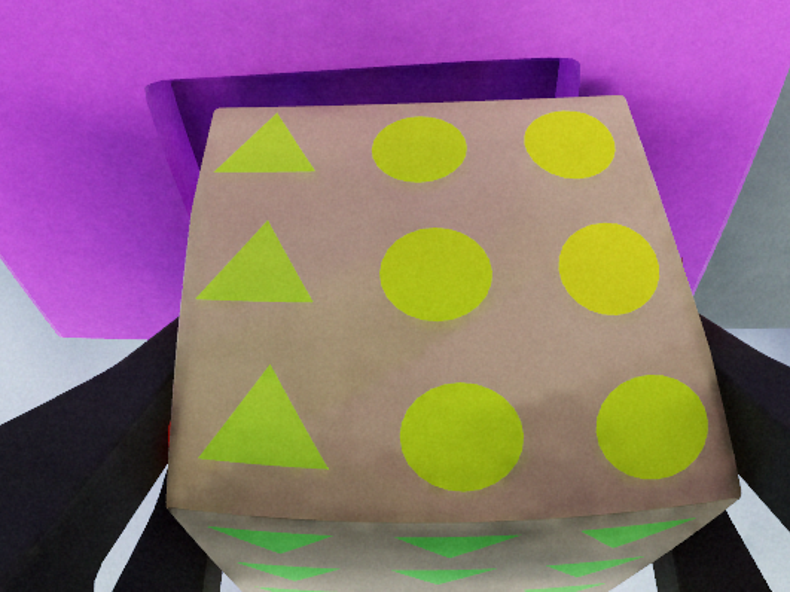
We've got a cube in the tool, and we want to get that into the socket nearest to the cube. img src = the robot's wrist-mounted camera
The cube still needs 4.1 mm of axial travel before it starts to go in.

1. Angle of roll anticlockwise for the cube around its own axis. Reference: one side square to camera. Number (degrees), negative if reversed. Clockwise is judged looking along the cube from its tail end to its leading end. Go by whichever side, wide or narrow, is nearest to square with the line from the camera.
+1

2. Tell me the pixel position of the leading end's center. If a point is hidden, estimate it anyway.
[426, 224]

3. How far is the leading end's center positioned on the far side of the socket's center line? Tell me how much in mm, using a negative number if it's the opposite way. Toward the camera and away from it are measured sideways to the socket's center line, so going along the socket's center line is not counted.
+0.3

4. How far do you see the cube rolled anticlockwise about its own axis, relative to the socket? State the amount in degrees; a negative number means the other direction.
0

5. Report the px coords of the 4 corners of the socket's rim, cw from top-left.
[137, 81], [584, 52], [544, 286], [227, 307]

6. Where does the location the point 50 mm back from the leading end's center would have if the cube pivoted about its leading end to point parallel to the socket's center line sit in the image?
[457, 531]

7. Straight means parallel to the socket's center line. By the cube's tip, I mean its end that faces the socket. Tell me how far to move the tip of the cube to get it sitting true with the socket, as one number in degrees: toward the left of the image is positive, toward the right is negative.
3°

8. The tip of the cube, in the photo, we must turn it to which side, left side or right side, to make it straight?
left

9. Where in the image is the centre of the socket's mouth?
[374, 206]

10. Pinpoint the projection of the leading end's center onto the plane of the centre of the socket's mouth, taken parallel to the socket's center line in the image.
[424, 204]
